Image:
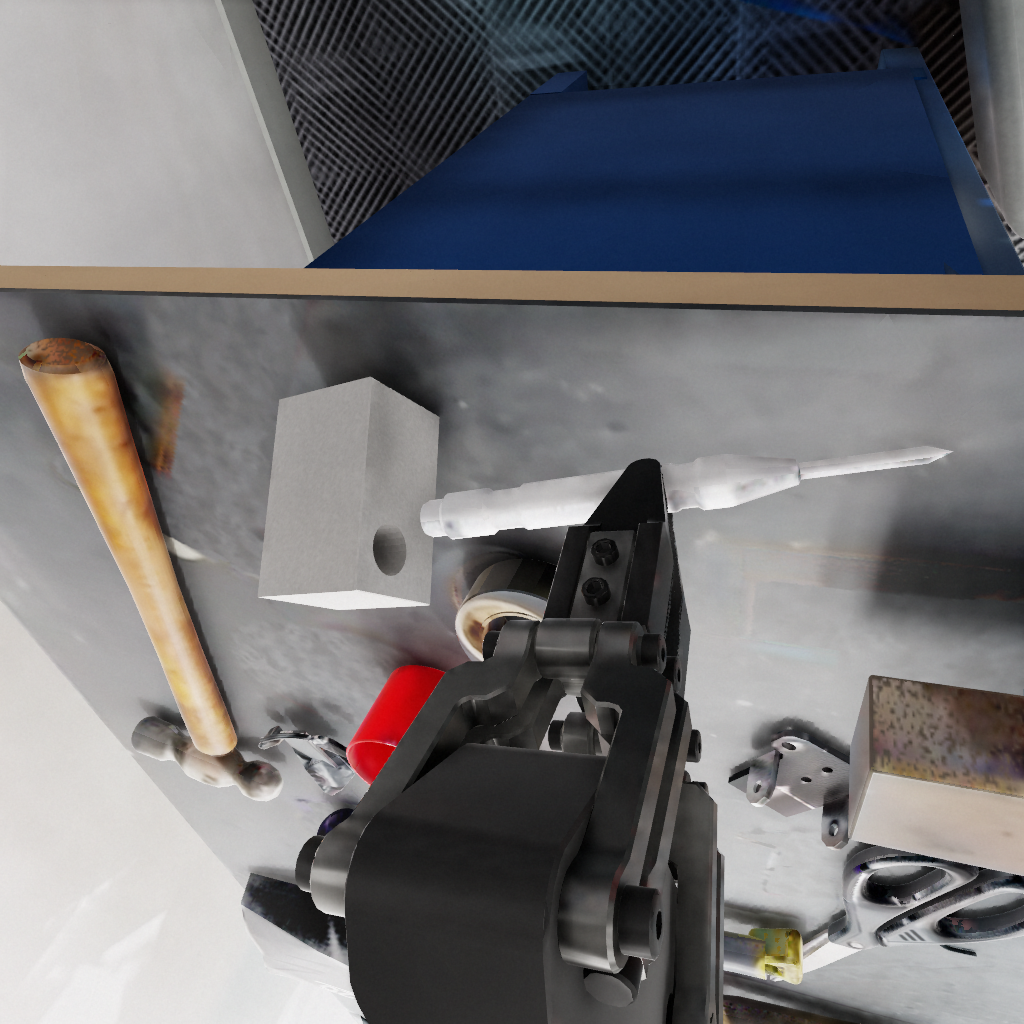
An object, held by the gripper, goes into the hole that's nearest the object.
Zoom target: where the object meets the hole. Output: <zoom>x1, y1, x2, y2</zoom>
<zoom>260, 390, 540, 670</zoom>
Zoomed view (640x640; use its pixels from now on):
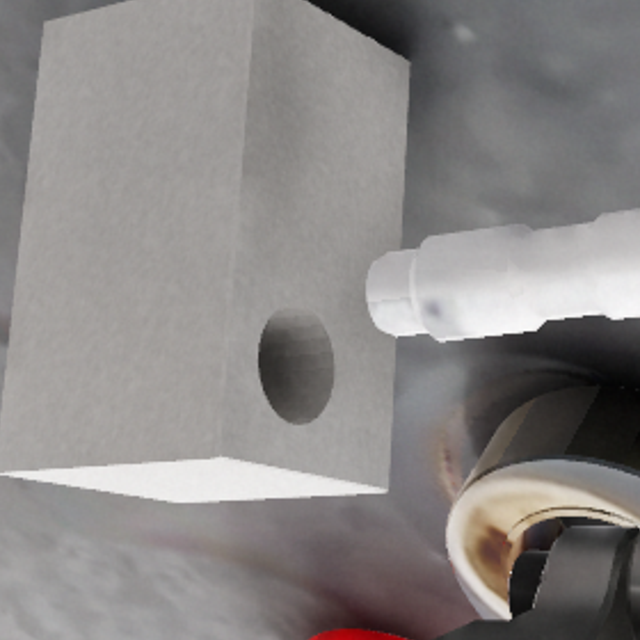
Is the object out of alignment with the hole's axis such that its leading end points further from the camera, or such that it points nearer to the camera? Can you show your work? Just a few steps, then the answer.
If it were straight, the object would be seen about 54° from end-on
It's seen about 64° from end-on
Its rear end leans 64 - 54 = 10° further from the camera, so its leading end points nearer to the camera
=> Nearer
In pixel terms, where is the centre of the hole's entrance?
(297, 364)
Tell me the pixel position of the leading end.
(380, 296)
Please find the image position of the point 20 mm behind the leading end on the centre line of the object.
(533, 276)
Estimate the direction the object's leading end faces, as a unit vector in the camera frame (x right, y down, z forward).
[-0.94, 0.12, 0.33]
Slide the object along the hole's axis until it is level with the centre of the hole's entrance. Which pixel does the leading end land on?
(287, 307)
